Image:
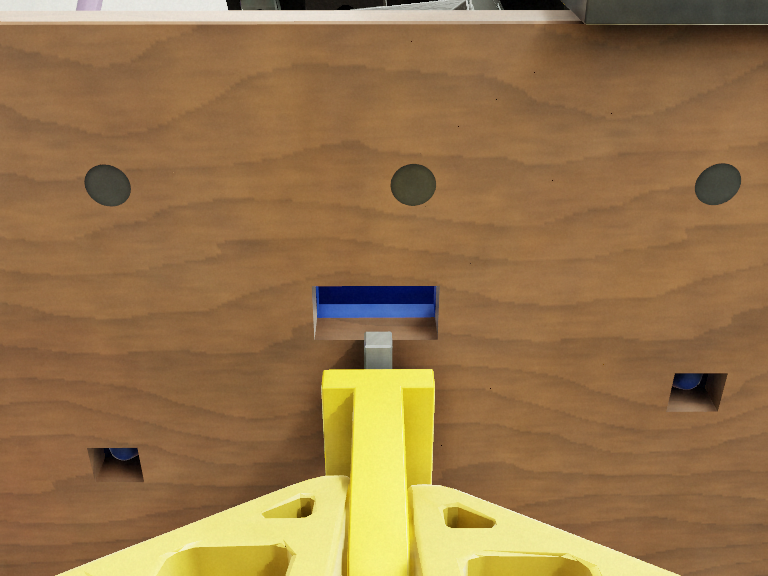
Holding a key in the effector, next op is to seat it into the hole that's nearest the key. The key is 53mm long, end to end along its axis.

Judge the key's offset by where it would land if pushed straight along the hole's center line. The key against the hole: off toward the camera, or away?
away
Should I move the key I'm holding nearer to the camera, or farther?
I should move it nearer.
